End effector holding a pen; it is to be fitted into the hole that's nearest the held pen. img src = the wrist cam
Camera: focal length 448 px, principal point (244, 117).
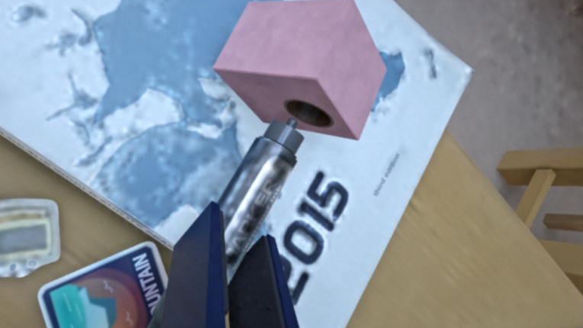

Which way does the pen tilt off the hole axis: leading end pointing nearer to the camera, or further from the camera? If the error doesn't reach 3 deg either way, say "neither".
Nearer
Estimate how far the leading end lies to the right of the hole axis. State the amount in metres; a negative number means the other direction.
-0.0047
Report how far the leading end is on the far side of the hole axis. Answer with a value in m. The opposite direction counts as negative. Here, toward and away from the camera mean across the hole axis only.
-0.0090
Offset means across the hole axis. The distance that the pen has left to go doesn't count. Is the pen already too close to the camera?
Yes
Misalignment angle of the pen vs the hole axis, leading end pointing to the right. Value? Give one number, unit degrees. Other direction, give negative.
6
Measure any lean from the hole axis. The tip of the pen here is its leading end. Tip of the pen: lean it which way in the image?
Left
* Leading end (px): (294, 118)
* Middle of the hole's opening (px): (308, 113)
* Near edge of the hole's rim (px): (312, 105)
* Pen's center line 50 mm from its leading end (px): (235, 220)
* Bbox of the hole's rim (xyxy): [286, 101, 330, 126]
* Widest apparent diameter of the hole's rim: 48 px
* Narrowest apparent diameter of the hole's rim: 18 px
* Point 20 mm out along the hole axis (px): (291, 152)
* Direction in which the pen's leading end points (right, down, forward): [0.51, -0.84, 0.17]
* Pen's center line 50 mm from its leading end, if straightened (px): (246, 224)
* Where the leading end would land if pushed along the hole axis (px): (301, 102)
